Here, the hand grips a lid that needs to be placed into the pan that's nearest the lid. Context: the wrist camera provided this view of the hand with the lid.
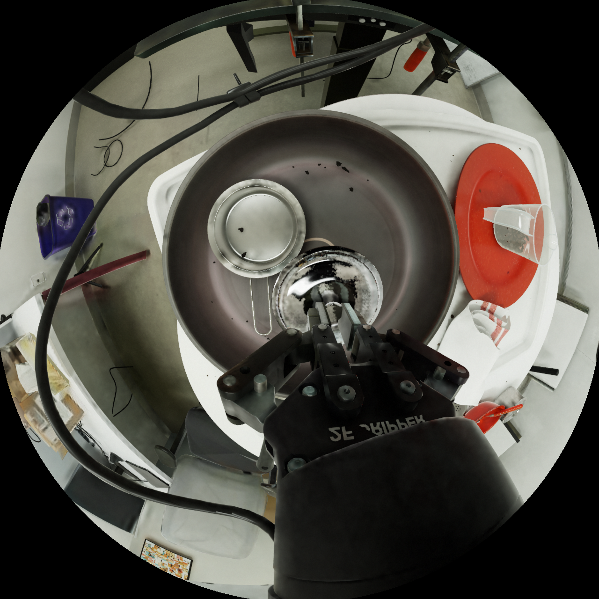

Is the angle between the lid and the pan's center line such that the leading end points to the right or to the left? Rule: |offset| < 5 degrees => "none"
none
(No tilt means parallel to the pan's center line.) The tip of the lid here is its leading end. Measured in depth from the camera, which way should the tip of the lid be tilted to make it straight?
Away from the camera
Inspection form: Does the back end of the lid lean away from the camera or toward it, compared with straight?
The back end leans 5° away from the camera.
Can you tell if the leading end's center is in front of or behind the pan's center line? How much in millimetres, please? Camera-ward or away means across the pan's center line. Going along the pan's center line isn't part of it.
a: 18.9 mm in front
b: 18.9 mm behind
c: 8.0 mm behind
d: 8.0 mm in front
b
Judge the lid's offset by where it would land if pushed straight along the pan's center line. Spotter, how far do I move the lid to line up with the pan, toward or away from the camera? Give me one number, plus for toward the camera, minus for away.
+18.9 mm
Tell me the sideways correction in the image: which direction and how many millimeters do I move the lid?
Left, 5.8 mm
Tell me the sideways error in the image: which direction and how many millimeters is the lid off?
Right, 5.8 mm
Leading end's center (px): (329, 302)
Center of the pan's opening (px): (316, 278)
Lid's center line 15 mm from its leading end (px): (332, 310)
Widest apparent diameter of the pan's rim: 290 px
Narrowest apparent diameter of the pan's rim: 281 px
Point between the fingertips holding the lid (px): (330, 313)
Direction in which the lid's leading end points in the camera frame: [-0.03, -0.45, 0.89]
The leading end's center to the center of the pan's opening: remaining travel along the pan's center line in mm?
Can't tell exactly at this size: about 0 to 17 mm. A closer look would settle it.
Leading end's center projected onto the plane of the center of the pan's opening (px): (327, 296)
